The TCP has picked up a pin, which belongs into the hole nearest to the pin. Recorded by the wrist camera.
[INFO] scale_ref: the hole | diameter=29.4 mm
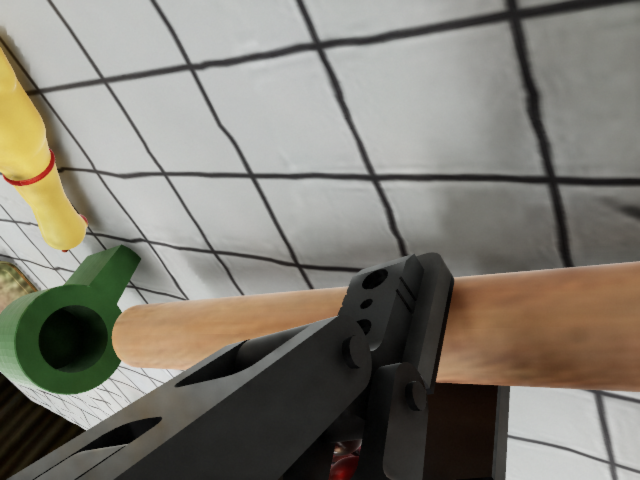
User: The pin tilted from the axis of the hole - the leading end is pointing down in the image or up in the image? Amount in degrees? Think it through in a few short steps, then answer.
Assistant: Leading end at [140, 335]
50 mm back along its center line: [208, 334]
If it were straight, that would be at [194, 334]
The difference has a component of 0.2 px up in the image
At about 2.83 px/mm, that's 0.2 / 2.83 = 0.1 mm
Its tail end leans asin(0.1 / 50) = 0° that way
Answer: 0°
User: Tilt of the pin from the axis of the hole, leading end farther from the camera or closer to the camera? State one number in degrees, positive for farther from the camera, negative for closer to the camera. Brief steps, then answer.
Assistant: If it were straight, the pin would be seen about 22° from end-on
It's seen about 28° from end-on
Its tail end leans 28 - 22 = 6° farther from the camera, so its leading end points closer to the camera
Answer: -6
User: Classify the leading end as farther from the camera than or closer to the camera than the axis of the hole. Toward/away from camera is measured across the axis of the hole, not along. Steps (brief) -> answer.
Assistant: Leading end at [140, 335], hole at [74, 338]
Gap along the axis ≈ 31.1 mm
Pushed straight in, it lands at [113, 336]
Its miss has a component of 39.2 px farther from the camera
Scale that way ≈ 2.26 px/mm
Offset = 39.2 / 2.26 = 17.3 mm
Answer: Farther
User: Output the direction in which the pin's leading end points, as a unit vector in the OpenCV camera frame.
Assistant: [-0.71, 0.12, 0.70]
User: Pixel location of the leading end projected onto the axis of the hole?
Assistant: [98, 338]
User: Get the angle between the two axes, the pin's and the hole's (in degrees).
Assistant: 7
